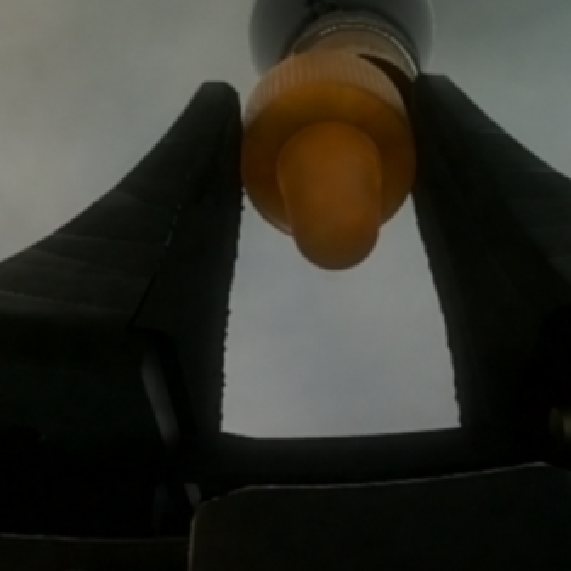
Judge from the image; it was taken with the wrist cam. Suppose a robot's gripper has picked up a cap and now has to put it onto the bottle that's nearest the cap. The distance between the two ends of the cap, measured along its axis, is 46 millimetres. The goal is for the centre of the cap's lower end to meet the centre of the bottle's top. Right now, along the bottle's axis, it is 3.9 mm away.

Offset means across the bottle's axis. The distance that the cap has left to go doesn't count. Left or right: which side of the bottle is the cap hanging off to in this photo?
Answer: left

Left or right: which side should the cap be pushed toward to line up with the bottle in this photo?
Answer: right

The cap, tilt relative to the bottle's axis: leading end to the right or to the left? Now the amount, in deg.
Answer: 1° left

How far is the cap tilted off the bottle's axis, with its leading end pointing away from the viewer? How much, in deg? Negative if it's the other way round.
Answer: +1

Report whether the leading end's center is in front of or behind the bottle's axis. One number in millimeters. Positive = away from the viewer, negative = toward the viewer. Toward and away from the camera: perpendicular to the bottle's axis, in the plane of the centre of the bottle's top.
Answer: +0.2
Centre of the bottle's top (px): (358, 115)
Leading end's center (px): (324, 128)
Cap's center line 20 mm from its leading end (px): (329, 169)
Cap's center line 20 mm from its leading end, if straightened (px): (327, 172)
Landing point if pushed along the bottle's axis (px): (324, 121)
